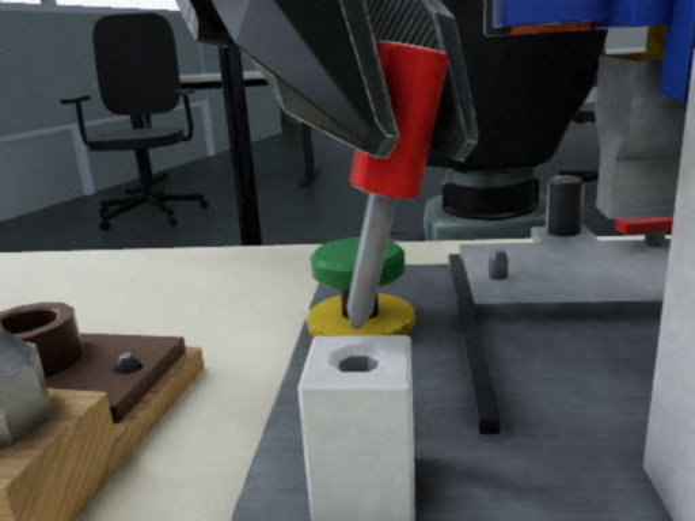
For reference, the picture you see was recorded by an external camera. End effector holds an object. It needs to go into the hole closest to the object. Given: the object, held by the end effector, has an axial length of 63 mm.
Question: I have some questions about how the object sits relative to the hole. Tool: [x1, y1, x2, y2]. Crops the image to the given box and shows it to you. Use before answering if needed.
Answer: [250, 190, 450, 390]
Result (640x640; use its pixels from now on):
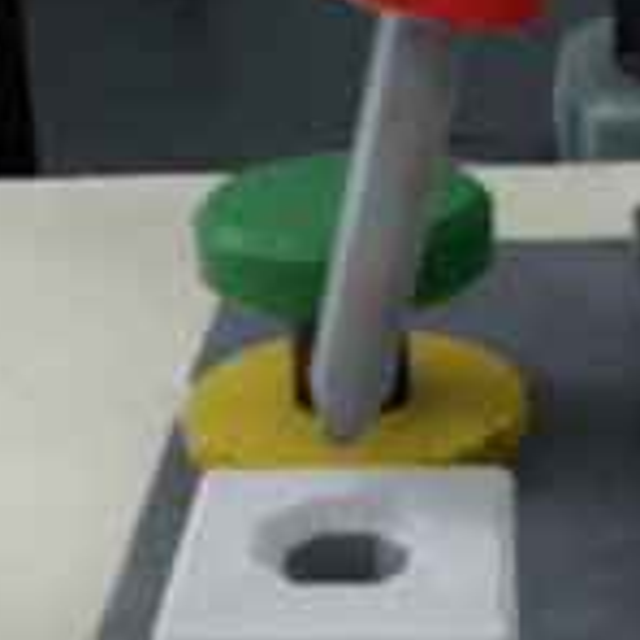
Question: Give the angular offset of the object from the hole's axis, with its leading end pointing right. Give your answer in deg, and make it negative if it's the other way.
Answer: -14
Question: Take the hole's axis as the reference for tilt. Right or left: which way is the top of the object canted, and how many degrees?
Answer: Right, 14 degrees
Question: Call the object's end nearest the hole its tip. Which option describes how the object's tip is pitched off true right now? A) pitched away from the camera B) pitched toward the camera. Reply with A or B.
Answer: B
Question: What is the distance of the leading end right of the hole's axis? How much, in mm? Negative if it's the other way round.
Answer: 0.0
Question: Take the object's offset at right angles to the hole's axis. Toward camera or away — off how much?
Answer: 6.0 mm away from the camera.
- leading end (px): (338,443)
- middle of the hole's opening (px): (344,538)
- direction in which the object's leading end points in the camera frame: [-0.18, 0.94, 0.29]
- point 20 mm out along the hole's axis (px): (328,274)
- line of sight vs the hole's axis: 62°
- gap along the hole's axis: 4.6 mm
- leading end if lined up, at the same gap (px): (340,480)
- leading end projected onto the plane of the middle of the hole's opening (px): (341,499)
